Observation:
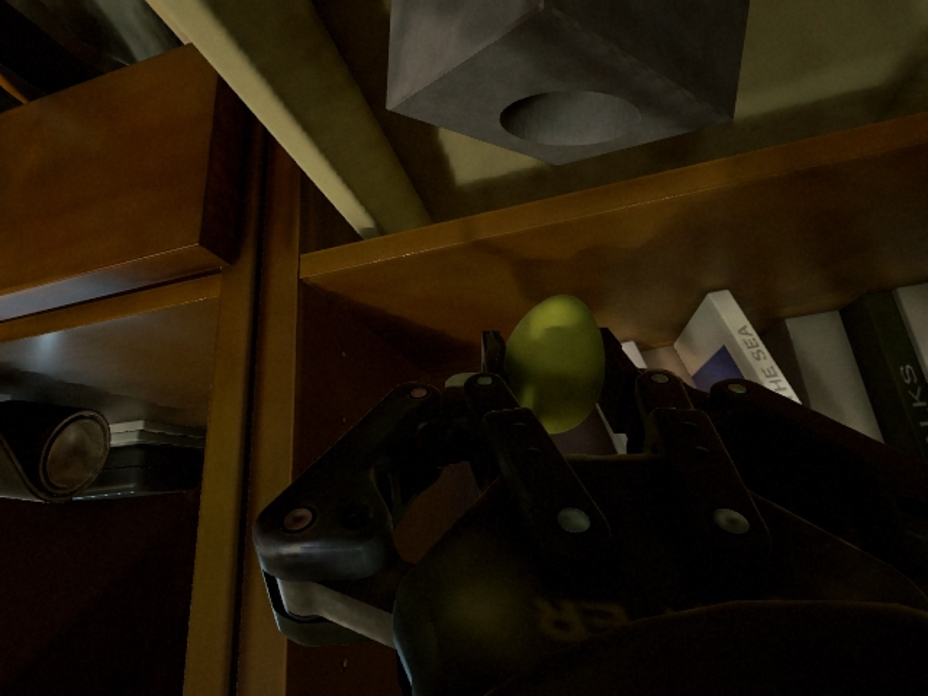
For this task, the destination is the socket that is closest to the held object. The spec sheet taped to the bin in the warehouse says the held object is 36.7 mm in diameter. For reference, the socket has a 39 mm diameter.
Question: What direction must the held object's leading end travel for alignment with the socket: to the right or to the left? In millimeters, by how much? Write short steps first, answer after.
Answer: Leading end at [568, 298], socket at [567, 122]
Gap along the axis ≈ 49.6 mm
Pushed straight in, it lands at [585, 132]
Its miss has a component of 18.5 px to the right
Scale that way ≈ 3.5 px/mm
Offset = 18.5 / 3.5 = 5.3 mm
Answer: left, 5.3 mm

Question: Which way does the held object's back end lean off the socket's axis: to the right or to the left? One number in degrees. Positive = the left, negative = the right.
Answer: 6

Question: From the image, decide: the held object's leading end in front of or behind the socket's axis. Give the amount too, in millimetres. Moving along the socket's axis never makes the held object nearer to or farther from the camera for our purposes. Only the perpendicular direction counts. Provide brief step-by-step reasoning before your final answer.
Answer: Leading end at [568, 298], socket at [567, 122]
Gap along the axis ≈ 49.6 mm
Pushed straight in, it lands at [585, 132]
Its miss has a component of 9.8 px away from the viewer
Scale that way ≈ 1.31 px/mm
Offset = 9.8 / 1.31 = 7.5 mm
Answer: behind, 7.5 mm

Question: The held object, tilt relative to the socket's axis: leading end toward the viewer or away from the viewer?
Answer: toward

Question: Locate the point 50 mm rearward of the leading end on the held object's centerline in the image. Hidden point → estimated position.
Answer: [541, 411]

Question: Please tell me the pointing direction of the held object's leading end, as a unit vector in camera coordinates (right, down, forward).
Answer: [0.07, -0.80, -0.60]

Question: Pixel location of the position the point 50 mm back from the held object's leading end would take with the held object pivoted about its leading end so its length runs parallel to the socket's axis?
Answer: [552, 451]

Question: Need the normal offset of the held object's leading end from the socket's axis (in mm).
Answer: 9.2 mm
